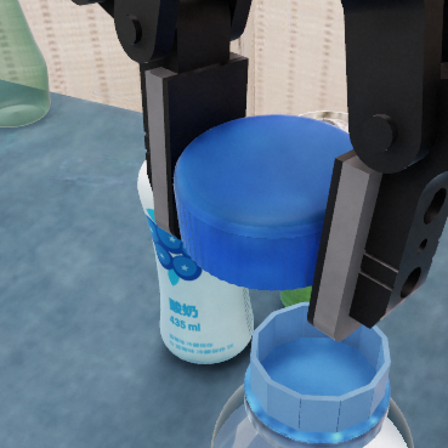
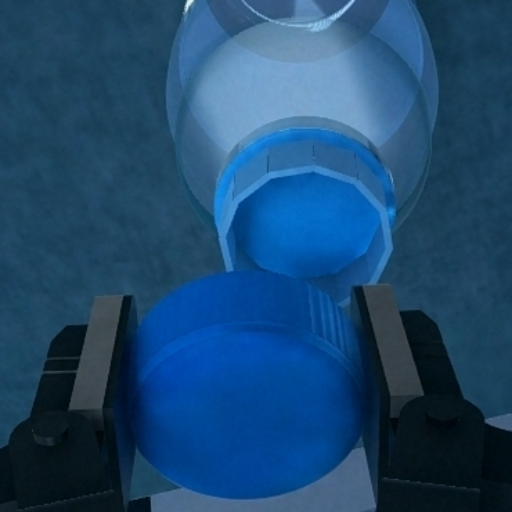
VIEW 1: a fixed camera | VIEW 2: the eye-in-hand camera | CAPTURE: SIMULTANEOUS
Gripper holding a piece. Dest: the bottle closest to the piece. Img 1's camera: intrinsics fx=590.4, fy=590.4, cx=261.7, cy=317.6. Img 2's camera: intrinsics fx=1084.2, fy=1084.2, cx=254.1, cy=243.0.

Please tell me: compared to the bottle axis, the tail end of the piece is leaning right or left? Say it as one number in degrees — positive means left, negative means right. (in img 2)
-3
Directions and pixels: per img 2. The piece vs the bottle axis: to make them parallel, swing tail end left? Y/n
yes
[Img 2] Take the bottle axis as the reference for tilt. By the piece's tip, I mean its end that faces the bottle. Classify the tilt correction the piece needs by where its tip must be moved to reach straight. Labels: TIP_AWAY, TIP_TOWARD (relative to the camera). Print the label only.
TIP_AWAY
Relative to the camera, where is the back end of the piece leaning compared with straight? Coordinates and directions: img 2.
Away from the camera
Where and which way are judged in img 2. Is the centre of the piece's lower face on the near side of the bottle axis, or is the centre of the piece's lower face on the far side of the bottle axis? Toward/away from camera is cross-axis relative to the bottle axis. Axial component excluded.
far side
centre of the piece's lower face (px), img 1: [275, 224]
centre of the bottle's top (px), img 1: [320, 347]
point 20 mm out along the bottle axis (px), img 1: [325, 283]
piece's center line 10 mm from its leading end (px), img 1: [274, 185]
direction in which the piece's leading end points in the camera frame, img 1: [0.02, 0.67, 0.74]
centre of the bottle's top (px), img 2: [305, 243]
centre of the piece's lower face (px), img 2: [245, 360]
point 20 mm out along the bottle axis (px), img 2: [308, 299]
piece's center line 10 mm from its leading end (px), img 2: [247, 400]
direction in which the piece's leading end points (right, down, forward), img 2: [-0.04, -0.58, 0.81]
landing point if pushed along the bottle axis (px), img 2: [249, 263]
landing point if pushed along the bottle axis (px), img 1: [273, 334]
